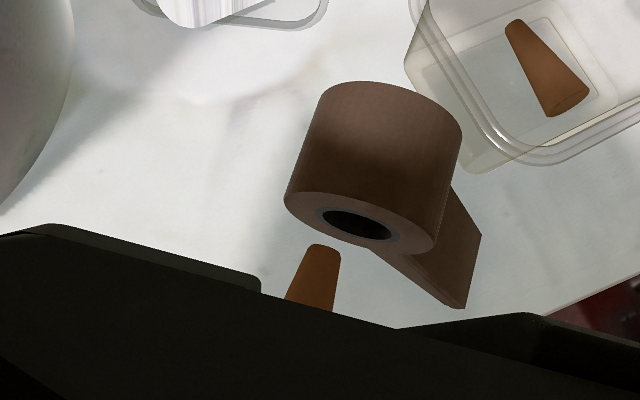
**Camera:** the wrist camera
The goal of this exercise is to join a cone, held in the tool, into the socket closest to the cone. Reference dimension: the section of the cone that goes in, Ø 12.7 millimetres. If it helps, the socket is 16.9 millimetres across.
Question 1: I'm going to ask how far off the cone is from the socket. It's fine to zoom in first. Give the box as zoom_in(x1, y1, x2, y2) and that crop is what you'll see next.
zoom_in(220, 110, 430, 320)
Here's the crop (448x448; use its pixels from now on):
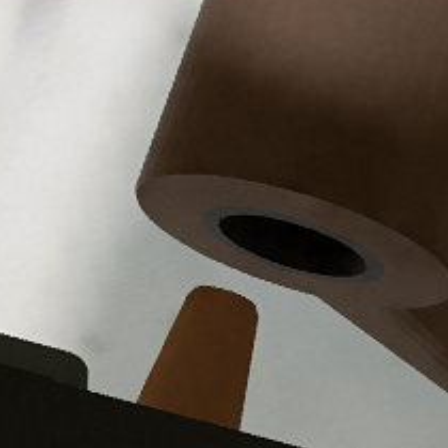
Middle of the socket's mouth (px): (291, 246)
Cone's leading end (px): (226, 295)
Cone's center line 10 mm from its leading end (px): (197, 387)
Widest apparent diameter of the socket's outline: 154 px
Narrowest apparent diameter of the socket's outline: 43 px
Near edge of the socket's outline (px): (300, 225)
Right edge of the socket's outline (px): (366, 270)
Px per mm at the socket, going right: 9.1
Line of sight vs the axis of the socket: 73.6 deg
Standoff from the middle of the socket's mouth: 8.7 mm
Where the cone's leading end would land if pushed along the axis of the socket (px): (251, 219)
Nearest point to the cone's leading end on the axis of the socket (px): (268, 320)

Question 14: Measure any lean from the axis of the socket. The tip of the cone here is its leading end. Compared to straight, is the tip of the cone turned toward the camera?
No

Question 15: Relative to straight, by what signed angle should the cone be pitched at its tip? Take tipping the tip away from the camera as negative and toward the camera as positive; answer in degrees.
+1.8°

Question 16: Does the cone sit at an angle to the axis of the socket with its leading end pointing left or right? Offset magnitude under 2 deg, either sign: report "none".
none

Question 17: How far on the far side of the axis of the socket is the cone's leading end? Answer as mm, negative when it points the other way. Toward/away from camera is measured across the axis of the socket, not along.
-5.2

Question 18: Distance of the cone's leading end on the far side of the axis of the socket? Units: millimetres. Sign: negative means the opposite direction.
-5.2
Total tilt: 1.9 deg
